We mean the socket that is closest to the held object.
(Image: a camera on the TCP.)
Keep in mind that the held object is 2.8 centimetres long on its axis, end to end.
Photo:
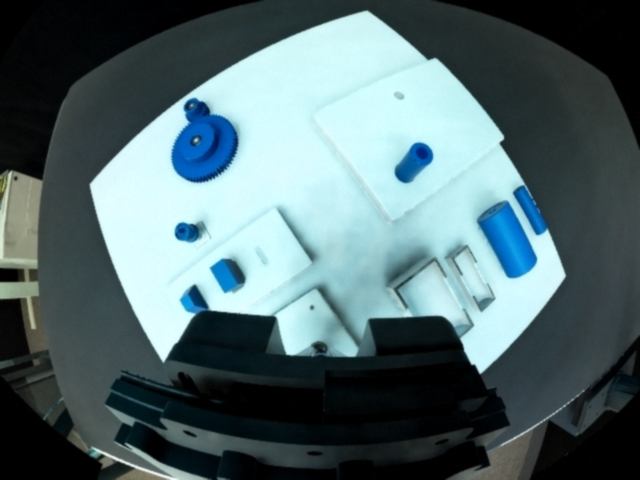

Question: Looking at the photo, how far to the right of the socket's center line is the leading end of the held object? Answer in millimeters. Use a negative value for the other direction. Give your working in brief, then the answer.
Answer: Leading end at [320, 354], socket at [318, 349]
Gap along the axis ≈ 1.8 mm
Pushed straight in, it lands at [320, 353]
Its miss has a component of 2.4 px to the right
Scale that way ≈ 1.37 px/mm
Offset = 2.4 / 1.37 = 1.8 mm
Answer: 1.8

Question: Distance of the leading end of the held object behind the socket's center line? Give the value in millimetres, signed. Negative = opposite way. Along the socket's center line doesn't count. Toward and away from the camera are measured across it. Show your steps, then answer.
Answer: Leading end at [320, 354], socket at [318, 349]
Gap along the axis ≈ 1.8 mm
Pushed straight in, it lands at [320, 353]
Its miss has a component of 4.7 px away from the viewer
Scale that way ≈ 1.24 px/mm
Offset = 4.7 / 1.24 = 3.8 mm
Answer: 3.8

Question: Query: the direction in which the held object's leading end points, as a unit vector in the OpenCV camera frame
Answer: [0.02, 0.23, 0.97]

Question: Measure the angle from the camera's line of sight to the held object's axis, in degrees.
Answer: 13°
